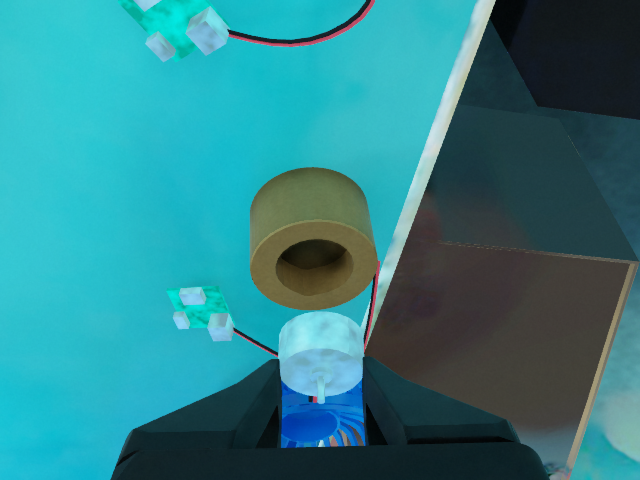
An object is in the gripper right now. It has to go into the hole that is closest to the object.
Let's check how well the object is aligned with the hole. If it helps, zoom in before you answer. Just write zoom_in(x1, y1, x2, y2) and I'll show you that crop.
zoom_in(140, 150, 430, 440)
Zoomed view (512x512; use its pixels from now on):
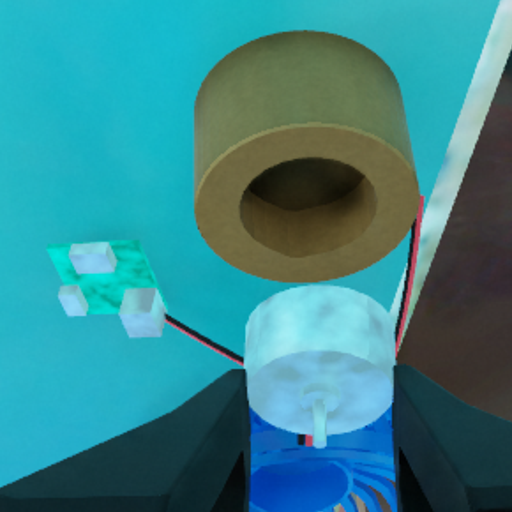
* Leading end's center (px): x=319, y=332
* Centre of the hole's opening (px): x=307, y=209
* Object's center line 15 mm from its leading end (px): x=319, y=410
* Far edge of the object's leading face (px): x=324, y=376
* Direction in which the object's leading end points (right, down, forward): [0.00, -0.70, 0.72]
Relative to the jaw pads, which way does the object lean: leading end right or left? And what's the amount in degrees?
Right, 1 degree
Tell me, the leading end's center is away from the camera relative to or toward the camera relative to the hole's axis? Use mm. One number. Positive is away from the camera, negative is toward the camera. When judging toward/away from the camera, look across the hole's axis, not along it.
0.3
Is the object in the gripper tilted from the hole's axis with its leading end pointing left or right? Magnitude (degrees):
Right, 4 degrees
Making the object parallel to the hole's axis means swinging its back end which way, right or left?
Right
